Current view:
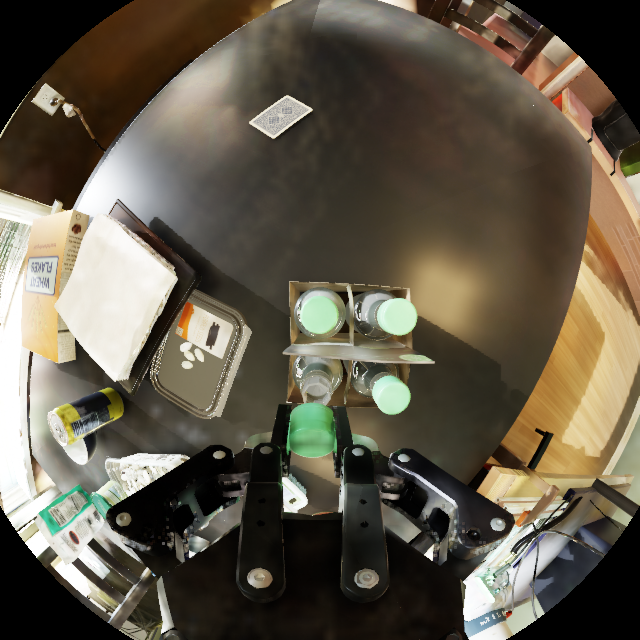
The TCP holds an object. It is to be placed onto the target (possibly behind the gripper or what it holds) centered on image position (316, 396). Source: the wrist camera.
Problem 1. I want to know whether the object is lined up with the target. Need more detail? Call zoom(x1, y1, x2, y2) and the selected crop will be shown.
zoom(260, 370, 360, 470)
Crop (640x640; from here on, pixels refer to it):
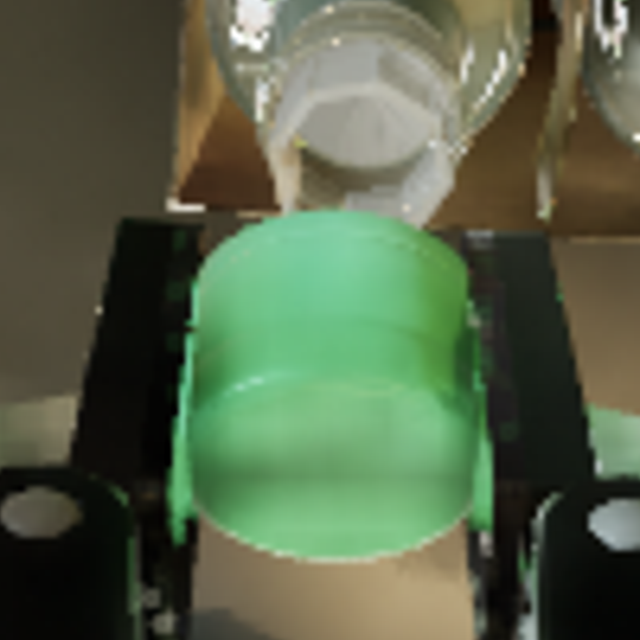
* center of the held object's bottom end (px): (335, 311)
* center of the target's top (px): (360, 167)
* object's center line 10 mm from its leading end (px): (333, 398)
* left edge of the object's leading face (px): (189, 303)
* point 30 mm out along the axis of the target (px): (355, 275)
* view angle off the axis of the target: 20°
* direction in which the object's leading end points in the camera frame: [0.00, -0.41, 0.91]
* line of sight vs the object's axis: 47°
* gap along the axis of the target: 38.4 mm
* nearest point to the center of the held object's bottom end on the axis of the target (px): (353, 313)

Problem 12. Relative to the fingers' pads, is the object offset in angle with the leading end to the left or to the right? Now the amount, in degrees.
right, 1°

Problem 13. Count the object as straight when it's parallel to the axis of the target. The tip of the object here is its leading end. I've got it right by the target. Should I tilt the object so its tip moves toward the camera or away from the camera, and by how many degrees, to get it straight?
Tip away from the camera, 22°

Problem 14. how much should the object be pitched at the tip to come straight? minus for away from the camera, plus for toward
-22°

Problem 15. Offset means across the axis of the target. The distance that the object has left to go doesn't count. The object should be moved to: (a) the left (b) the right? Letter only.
b

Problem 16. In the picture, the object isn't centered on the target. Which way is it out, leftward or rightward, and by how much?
Leftward, 1.5 mm

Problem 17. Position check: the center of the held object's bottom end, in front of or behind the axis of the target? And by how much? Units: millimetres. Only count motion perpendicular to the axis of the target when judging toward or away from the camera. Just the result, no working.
0.0 mm
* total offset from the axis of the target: 1.5 mm
